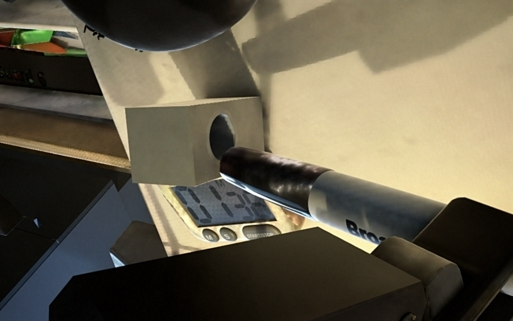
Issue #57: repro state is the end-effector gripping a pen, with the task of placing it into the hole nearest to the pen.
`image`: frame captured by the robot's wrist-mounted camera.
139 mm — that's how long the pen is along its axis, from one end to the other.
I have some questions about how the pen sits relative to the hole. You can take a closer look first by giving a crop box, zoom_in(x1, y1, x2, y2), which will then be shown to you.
zoom_in(150, 30, 390, 270)
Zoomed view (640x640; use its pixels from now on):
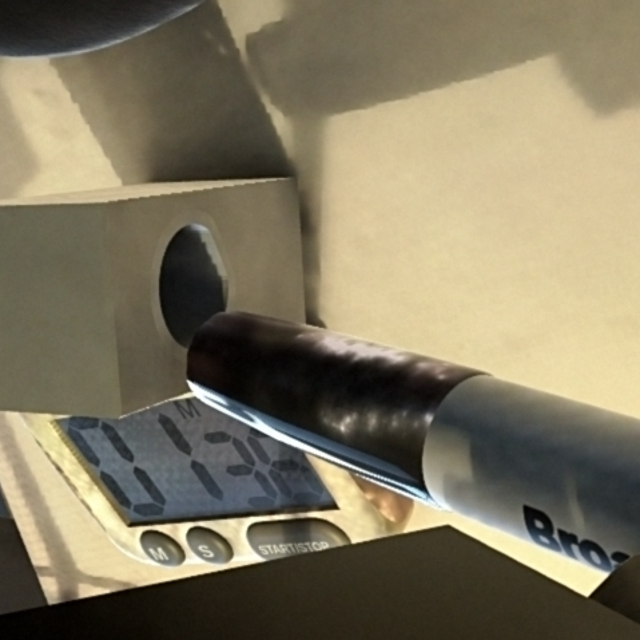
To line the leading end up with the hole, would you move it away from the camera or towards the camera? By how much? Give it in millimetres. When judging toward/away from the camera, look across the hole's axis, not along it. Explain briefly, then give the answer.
Leading end at (222, 357), hole at (195, 287)
Gap along the axis ≈ 6.8 mm
Pushed straight in, it lands at (186, 356)
Its miss has a component of 7.3 px towards the camera
Scale that way ≈ 3.45 px/mm
Offset = 7.3 / 3.45 = 2.1 mm
Answer: 2.1 mm away
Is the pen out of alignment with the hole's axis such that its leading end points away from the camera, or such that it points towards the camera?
away
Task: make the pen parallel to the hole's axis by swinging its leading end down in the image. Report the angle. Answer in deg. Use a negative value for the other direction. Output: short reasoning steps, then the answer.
Leading end at (222, 357)
50 mm back along its center line: (458, 439)
If it were straight, that would be at (524, 369)
The difference has a component of 66.7 px down in the image
At about 7.38 px/mm, that's 66.7 / 7.38 = 9.0 mm
Its rear end leans asin(9.0 / 50) = 10° that way, so its leading end points up in the image
Answer: 10
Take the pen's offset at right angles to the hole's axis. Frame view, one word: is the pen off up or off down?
down
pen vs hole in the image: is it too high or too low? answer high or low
low
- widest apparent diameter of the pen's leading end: 98 px
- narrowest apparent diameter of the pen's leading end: 74 px
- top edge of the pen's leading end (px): (228, 309)
